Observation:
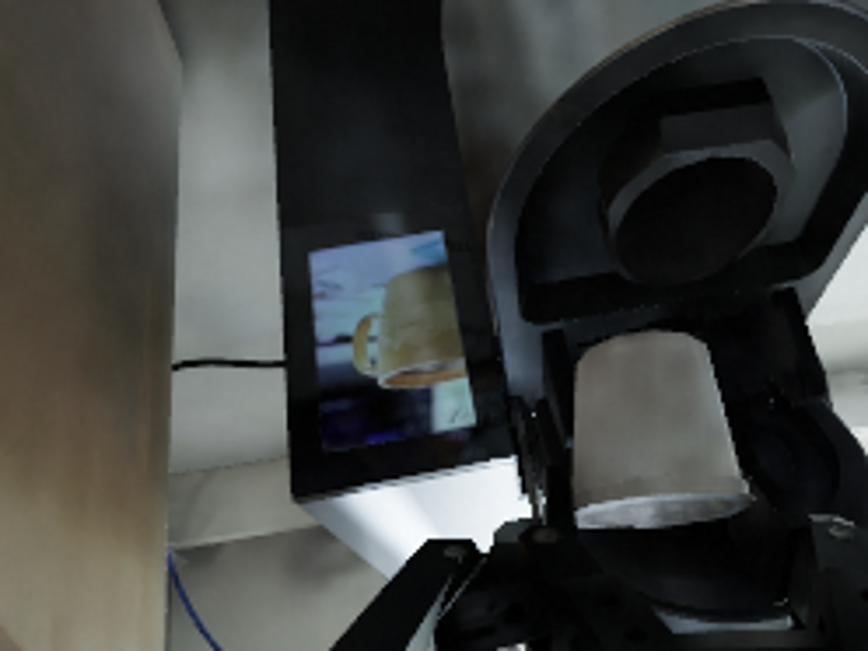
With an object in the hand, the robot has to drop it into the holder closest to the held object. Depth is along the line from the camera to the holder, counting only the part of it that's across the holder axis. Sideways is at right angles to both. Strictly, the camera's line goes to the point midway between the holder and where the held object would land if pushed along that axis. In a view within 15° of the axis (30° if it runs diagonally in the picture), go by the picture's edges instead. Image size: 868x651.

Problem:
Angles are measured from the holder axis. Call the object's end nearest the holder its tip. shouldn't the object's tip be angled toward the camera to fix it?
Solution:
no
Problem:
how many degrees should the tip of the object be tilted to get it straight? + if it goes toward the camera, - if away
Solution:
-5°
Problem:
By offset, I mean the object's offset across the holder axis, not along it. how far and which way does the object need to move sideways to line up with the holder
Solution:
26 mm right
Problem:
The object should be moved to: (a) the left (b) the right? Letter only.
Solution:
b
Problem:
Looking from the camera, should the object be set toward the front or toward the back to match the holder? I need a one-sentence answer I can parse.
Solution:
It should be set toward the front.
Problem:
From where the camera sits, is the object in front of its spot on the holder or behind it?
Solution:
behind
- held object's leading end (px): (641, 359)
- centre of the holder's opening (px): (694, 224)
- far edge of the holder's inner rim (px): (705, 271)
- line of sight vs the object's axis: 67°
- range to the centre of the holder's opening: 18.9 cm
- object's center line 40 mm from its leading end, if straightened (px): (682, 489)
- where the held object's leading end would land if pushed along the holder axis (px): (613, 270)
